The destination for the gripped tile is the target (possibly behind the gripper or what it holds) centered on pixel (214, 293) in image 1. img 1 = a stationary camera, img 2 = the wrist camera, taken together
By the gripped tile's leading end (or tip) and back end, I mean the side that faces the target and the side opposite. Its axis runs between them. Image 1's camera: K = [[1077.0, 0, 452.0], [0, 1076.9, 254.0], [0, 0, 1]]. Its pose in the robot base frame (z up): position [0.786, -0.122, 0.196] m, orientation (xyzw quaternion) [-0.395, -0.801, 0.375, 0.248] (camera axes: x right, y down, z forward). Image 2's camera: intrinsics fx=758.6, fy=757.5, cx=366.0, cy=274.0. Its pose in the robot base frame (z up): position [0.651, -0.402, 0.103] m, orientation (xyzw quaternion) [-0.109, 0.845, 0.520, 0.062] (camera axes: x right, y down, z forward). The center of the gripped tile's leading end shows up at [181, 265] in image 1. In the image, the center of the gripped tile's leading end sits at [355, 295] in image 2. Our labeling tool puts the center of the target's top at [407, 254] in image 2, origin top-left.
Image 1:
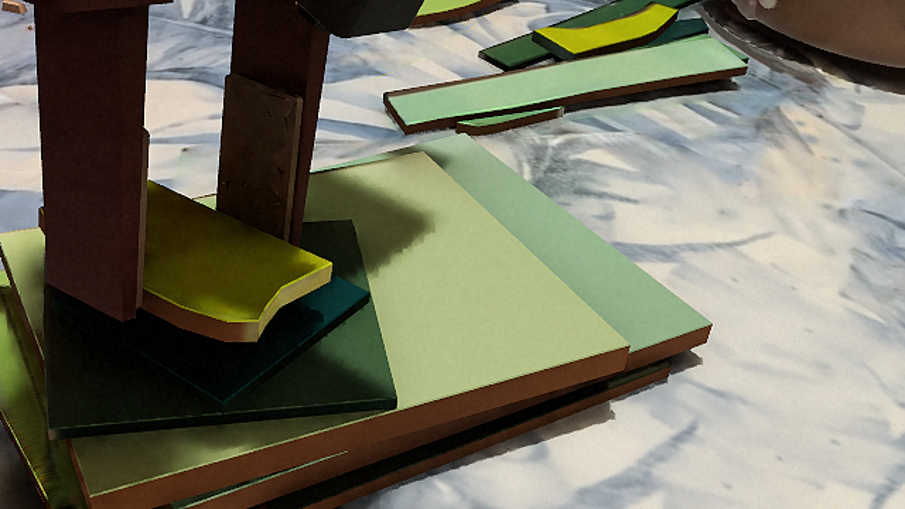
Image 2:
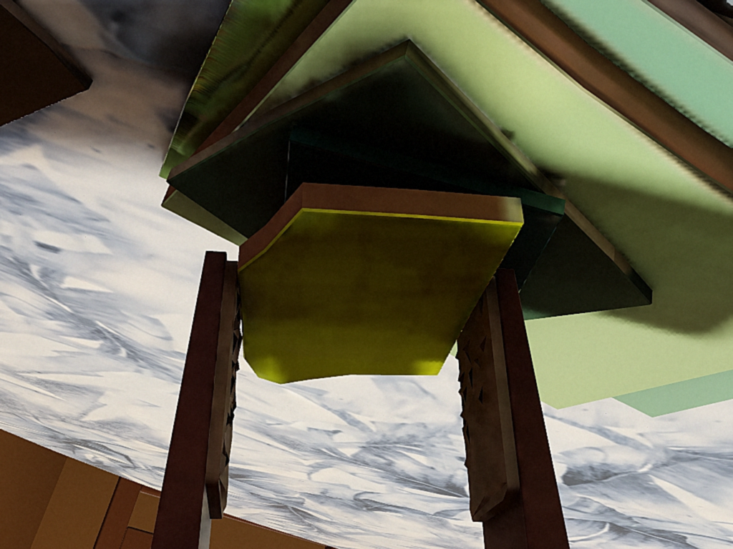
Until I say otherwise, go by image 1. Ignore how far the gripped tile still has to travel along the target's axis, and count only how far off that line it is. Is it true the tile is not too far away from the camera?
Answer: Yes

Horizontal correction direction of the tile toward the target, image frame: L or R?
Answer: R

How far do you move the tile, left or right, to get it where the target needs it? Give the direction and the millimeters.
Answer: 7.1 mm right

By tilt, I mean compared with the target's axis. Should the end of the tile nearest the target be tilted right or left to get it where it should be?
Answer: right

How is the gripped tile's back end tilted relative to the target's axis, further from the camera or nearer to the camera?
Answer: further

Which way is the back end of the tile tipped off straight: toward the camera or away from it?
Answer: The back end is tipped away from the camera.
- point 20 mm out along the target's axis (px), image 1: [211, 225]
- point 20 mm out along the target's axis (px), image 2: [387, 345]
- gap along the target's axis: 0.0123 m
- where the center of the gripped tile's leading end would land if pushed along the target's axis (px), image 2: [369, 240]
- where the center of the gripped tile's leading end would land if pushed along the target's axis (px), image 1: [184, 306]
